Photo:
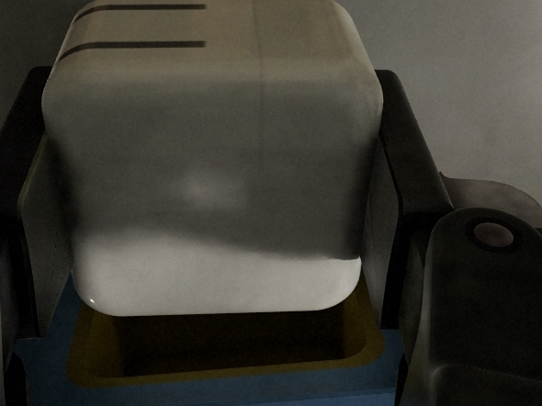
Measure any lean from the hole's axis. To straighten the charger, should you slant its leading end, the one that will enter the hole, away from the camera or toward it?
toward

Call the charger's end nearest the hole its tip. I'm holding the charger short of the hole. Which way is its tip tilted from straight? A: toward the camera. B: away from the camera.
B

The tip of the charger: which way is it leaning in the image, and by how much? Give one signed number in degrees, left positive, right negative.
3.7°

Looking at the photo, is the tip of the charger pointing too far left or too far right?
It's pointing too far left.

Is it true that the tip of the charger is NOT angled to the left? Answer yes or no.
no
